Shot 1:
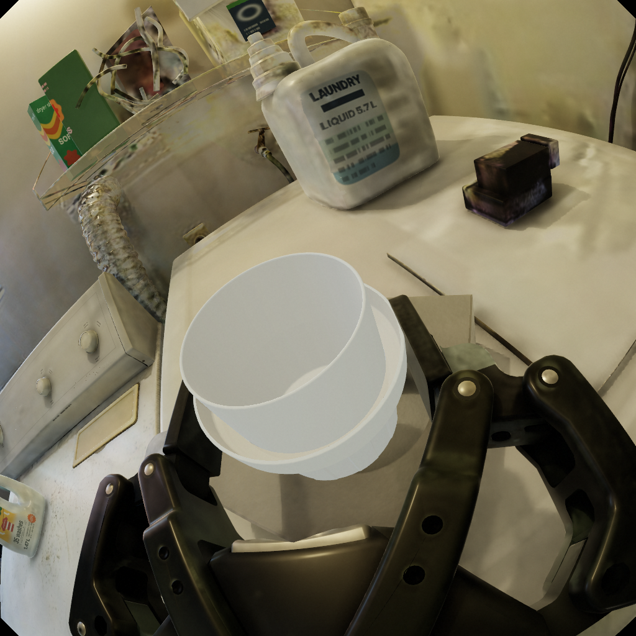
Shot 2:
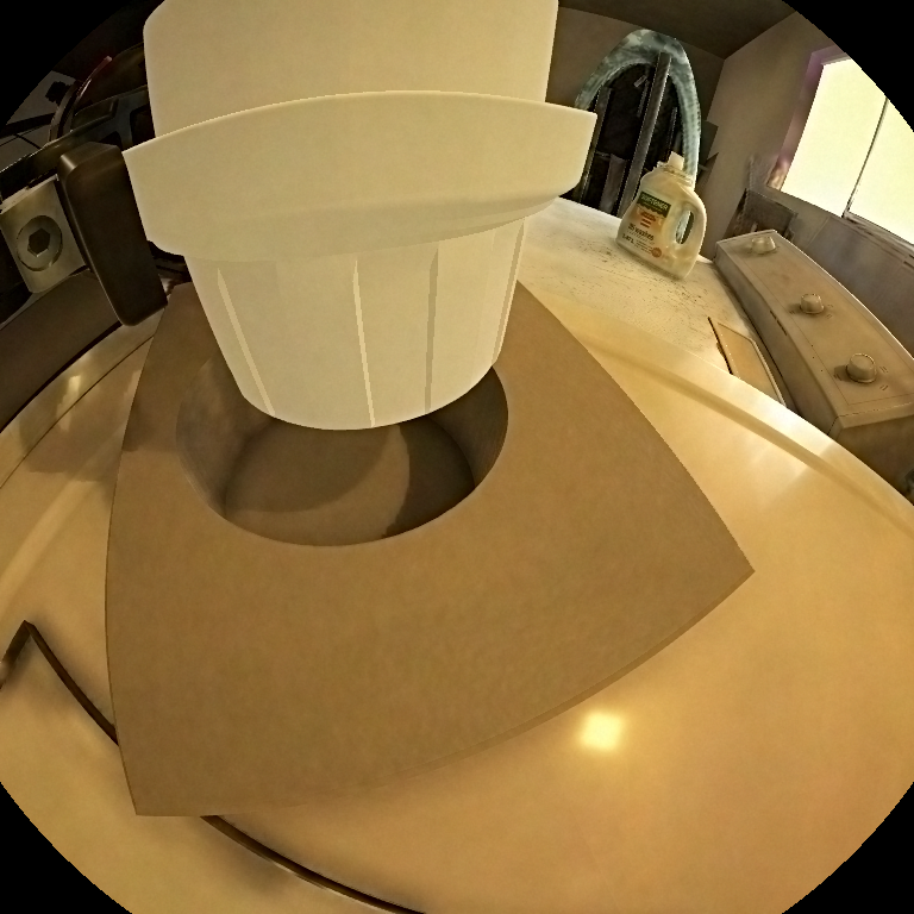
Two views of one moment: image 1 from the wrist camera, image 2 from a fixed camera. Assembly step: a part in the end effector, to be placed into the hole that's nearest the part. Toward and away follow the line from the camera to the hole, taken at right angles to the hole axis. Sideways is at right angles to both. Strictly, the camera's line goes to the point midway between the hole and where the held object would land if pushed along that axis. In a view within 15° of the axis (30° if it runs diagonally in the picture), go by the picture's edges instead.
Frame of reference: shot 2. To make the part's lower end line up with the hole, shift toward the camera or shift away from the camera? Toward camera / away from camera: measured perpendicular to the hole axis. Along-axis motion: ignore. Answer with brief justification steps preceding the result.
Shot 2: lower end at (363, 328), hole at (338, 387)
Shot 1: lower end at (331, 416), hole at (358, 401)
Let g be the gap along the axis, d the offset away from shot 2's camera, and s the offset to the right in shot 2
s ≈ 5.5 mm
In shot 2 it looks 12.1 mm out along the axis: 0.75 g + 0.66 d - 0.03 s = 12.1
In shot 1 it looks 1.3 mm out along the axis: 0.55 g - 0.45 d + 0.7 s = 1.3
Solving: g = 5.5 mm, d = 12.4 mm
Answer: toward
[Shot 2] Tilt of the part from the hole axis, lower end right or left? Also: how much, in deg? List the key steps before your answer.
Lower end at (363, 328)
50 mm back along its center line: (349, 80)
If it were straight, that would be at (379, 80)
The difference has a component of 30.5 px left
At about 6.49 px/mm, that's 30.5 / 6.49 = 4.7 mm
Its rear end leans asin(4.7 / 50) = 5° that way, so its lower end points right
Answer: right, 5°
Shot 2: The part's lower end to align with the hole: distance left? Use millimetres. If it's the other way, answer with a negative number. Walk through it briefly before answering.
Lower end at (363, 328), hole at (338, 387)
Gap along the axis ≈ 5.5 mm
Pushed straight in, it lands at (363, 349)
Its miss has a component of 26.3 px right
Scale that way ≈ 4.76 px/mm
Offset = 26.3 / 4.76 = 5.5 mm
Answer: +5.5
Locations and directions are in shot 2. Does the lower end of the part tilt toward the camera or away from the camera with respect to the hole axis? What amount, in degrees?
away, 2°
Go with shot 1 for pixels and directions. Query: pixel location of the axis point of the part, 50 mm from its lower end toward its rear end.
(284, 347)
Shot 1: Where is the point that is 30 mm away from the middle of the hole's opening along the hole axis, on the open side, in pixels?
(333, 365)
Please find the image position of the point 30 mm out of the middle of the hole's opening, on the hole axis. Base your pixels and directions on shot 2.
(333, 240)
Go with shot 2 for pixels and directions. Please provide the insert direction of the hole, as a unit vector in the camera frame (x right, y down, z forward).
[-0.16, 0.62, 0.77]
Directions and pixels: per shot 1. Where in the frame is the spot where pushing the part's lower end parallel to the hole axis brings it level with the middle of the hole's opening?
(335, 421)
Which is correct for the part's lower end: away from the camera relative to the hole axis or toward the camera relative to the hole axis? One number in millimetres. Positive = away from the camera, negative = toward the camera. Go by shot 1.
-0.8
